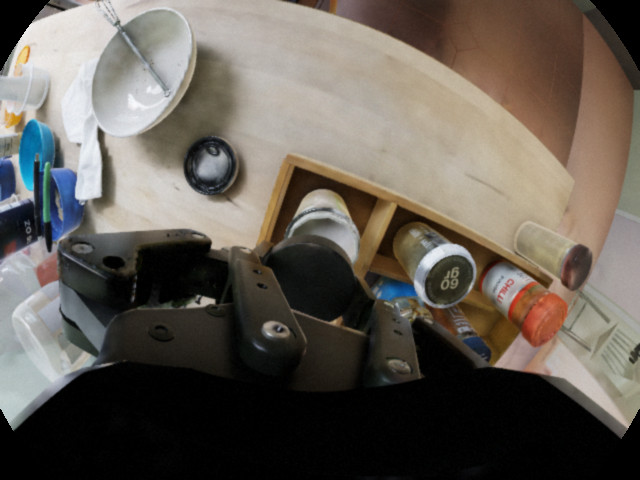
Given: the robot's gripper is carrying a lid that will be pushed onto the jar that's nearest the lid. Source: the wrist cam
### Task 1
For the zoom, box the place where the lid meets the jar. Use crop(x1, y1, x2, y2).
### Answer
crop(250, 160, 430, 340)
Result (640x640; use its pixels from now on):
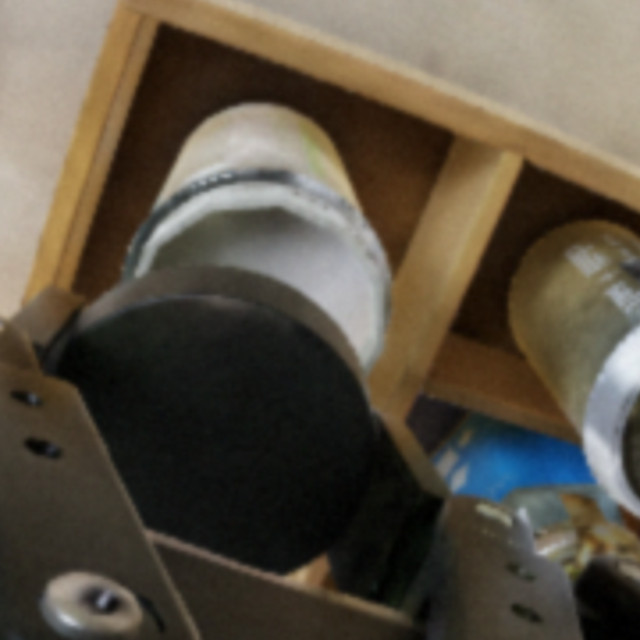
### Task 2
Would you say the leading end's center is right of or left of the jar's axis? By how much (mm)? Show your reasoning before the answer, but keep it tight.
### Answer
Leading end at (207, 418), jar at (255, 325)
Gap along the axis ≈ 16.2 mm
Pushed straight on, it lands at (212, 374)
Its miss has a component of 38.7 px left
Scale that way ≈ 5.95 px/mm
Offset = 38.7 / 5.95 = 6.5 mm
Answer: Left, 6.5 mm
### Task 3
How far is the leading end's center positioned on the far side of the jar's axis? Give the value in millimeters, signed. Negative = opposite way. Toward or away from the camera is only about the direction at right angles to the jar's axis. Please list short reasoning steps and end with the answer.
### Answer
Leading end at (207, 418), jar at (255, 325)
Gap along the axis ≈ 16.2 mm
Pushed straight on, it lands at (212, 374)
Its miss has a component of 51.6 px farther from the camera
Scale that way ≈ 5.46 px/mm
Offset = 51.6 / 5.46 = 9.5 mm
Answer: 9.5
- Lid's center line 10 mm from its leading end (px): (203, 451)
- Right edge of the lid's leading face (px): (369, 429)
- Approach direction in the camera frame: [0.01, -0.33, 0.94]
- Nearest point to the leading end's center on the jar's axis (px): (254, 365)
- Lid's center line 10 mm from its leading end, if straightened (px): (203, 450)
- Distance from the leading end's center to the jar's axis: 11.5 mm
